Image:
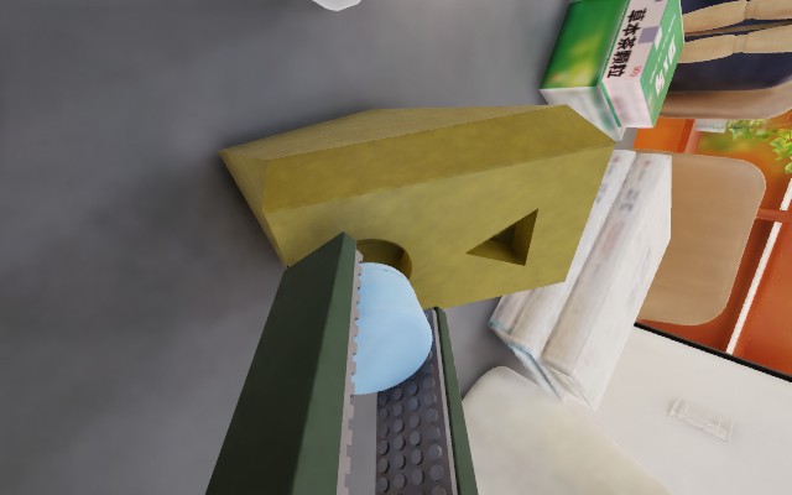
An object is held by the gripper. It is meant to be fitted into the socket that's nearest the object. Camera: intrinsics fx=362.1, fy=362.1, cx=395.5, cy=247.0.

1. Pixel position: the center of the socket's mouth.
[365, 274]

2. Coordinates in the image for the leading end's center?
[361, 306]

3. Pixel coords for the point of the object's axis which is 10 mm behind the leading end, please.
[368, 330]

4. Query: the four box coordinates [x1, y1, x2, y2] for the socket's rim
[317, 238, 412, 304]

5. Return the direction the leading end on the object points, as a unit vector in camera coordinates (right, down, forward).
[-0.27, -0.52, 0.81]

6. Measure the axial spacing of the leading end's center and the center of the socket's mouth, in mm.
17

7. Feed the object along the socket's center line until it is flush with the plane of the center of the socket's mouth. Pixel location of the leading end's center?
[354, 265]

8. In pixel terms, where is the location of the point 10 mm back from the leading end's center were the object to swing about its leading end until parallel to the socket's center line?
[366, 335]

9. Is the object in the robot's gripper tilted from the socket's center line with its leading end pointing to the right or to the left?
Left

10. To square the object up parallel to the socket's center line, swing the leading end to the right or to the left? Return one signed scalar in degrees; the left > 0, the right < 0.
-5

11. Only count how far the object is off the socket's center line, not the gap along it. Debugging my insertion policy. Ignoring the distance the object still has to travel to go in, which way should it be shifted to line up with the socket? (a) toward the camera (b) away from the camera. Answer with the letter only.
b

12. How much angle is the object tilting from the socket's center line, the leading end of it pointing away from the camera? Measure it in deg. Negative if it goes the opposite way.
11
